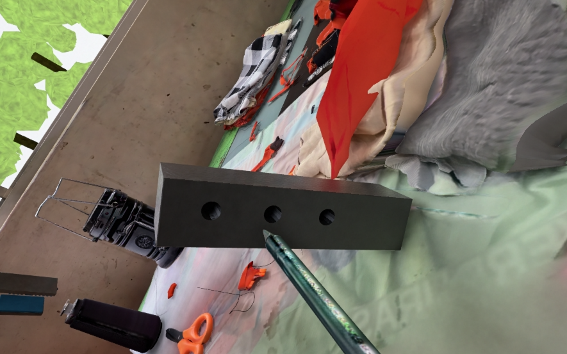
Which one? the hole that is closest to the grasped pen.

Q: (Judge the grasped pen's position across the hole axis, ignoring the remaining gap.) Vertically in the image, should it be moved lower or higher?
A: Higher

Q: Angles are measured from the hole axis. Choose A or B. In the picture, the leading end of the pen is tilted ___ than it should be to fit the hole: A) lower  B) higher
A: B

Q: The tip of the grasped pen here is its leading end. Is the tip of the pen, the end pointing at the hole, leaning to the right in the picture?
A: No

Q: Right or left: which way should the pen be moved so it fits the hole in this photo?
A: right
